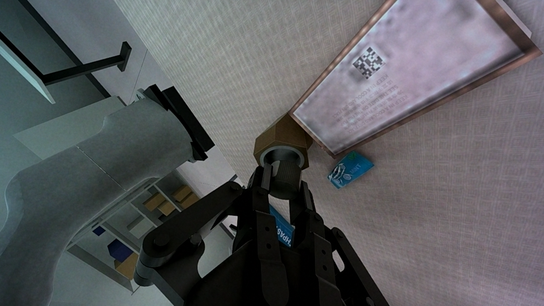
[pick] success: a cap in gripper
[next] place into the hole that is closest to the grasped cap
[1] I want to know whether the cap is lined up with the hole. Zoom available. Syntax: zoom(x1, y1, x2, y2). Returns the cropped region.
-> zoom(250, 130, 350, 230)
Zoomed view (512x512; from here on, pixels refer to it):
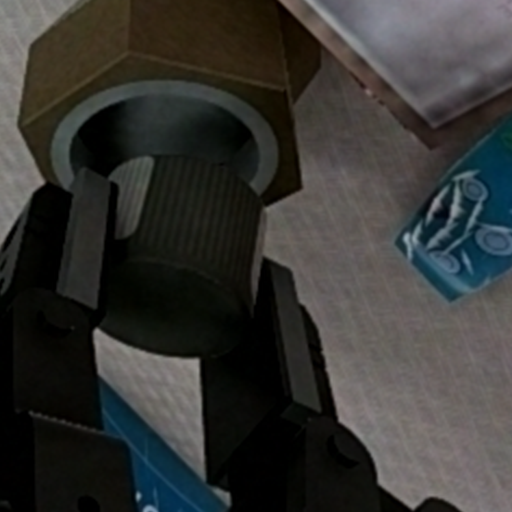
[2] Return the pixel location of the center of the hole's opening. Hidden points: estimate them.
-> (163, 160)
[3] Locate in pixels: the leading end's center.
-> (184, 206)
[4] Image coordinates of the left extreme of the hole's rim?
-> (69, 160)
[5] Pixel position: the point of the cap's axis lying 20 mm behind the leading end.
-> (163, 299)
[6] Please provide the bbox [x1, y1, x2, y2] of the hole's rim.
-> [69, 93, 259, 218]
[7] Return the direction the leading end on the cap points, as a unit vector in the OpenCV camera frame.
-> [0.23, -0.73, 0.65]
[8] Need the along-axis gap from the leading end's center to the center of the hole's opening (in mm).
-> 7.3 mm
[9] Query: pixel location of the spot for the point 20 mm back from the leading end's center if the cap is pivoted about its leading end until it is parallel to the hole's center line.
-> (185, 301)
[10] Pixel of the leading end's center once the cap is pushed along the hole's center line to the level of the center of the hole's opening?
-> (184, 175)
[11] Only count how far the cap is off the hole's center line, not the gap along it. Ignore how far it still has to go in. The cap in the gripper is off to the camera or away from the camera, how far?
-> Away from the camera, 4.4 mm.
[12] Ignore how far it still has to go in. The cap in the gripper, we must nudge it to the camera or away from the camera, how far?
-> To the camera, 4.4 mm.
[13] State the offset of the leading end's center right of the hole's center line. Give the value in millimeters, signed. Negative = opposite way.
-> 3.8
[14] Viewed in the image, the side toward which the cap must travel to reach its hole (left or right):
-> Left
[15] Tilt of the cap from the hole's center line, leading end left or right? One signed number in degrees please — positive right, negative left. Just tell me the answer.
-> 10.8
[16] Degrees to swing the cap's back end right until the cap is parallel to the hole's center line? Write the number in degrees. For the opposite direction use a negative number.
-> 10.8
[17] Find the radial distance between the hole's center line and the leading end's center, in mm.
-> 5.9 mm
